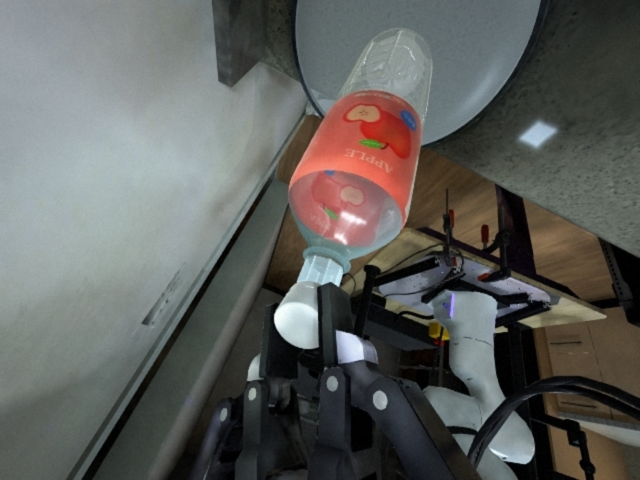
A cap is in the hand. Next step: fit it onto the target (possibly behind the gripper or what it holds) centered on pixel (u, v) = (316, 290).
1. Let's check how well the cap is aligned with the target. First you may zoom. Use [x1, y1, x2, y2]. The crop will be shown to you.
[270, 270, 370, 370]
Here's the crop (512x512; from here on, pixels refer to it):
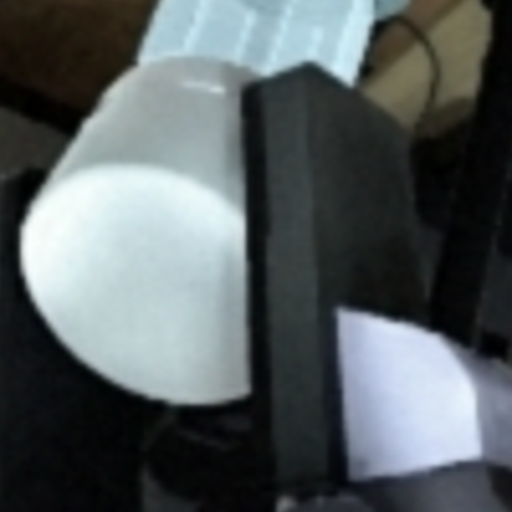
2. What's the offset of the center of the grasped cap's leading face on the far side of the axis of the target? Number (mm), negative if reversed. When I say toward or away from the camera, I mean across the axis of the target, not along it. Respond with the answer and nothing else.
-0.4
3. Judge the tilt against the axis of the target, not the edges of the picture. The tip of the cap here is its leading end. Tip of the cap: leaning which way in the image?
Right
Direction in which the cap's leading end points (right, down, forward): [0.30, -0.38, 0.87]
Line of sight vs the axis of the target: 71 deg
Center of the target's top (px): (237, 102)
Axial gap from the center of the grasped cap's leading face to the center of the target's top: 8.7 mm
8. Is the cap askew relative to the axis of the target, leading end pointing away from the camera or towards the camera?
Away
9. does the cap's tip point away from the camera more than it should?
yes
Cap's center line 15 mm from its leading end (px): (167, 259)
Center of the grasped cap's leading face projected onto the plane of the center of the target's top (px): (239, 102)
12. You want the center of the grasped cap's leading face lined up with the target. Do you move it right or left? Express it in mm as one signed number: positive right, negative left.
-0.3
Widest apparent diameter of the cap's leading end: 271 px
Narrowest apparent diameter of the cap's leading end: 205 px
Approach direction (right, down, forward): [0.31, -0.80, 0.51]
